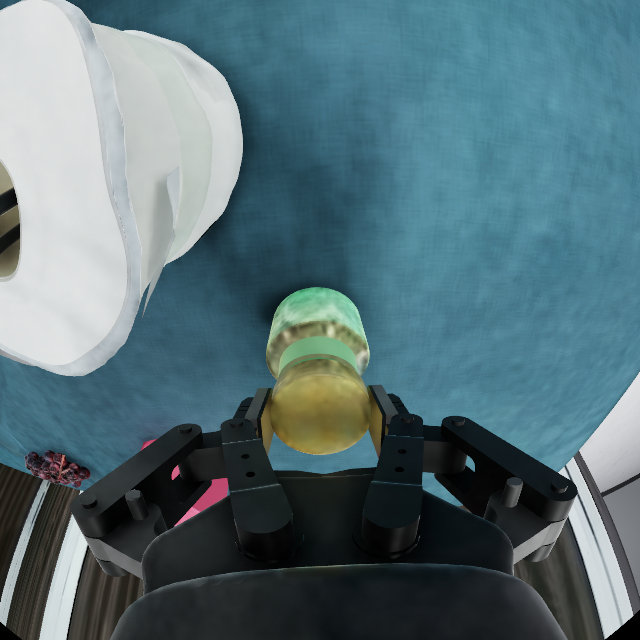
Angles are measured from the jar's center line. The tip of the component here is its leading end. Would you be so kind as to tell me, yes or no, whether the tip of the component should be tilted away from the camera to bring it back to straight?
No
